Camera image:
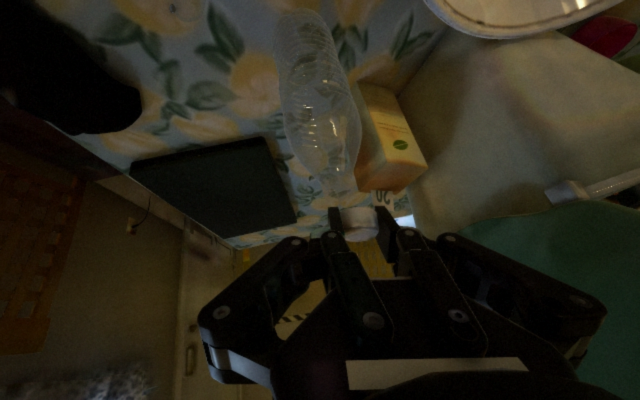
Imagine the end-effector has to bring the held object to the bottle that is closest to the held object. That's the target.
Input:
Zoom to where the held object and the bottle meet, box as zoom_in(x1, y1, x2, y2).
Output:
zoom_in(300, 160, 400, 260)
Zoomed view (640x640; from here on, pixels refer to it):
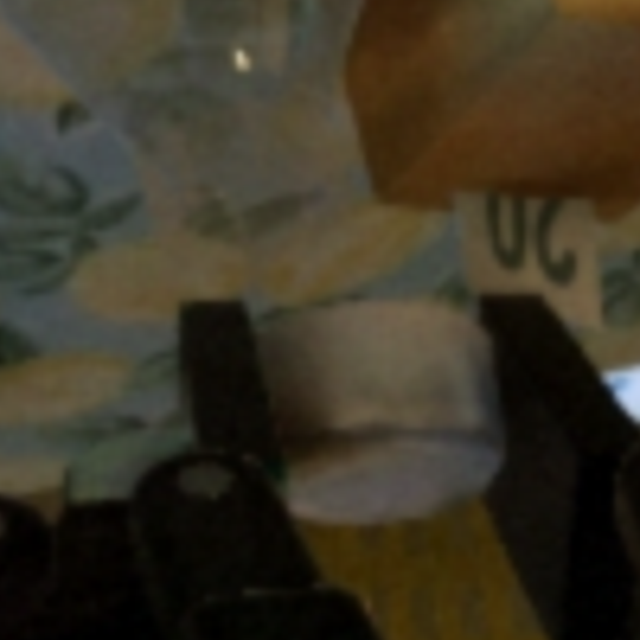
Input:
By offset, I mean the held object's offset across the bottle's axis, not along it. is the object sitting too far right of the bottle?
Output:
yes
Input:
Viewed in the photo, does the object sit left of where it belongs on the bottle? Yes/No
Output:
No
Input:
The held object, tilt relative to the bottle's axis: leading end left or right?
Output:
Right
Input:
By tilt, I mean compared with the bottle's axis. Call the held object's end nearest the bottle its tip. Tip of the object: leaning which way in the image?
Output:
Right
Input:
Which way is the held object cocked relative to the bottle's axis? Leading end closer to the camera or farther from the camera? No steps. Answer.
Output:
Farther
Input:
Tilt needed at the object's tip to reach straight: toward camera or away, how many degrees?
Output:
Toward, 5°
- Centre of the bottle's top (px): [256, 226]
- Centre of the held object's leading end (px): [360, 357]
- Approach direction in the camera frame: [-0.18, -0.88, 0.45]
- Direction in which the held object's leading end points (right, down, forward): [-0.03, -0.87, 0.50]
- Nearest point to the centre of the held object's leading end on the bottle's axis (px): [293, 373]
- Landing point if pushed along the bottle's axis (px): [320, 210]
